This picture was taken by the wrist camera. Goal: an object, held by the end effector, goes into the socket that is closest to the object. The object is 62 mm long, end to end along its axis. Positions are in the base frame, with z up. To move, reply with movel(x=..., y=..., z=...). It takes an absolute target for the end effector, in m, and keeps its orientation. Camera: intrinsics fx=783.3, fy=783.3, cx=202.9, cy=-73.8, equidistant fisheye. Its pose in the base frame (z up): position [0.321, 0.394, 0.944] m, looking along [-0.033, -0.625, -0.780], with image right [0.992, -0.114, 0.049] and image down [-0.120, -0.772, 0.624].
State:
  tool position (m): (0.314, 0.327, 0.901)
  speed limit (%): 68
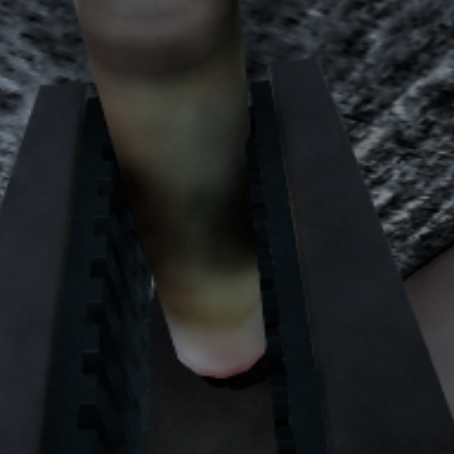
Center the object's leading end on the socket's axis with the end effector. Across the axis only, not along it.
movel(x=0.316, y=0.327, z=0.900)
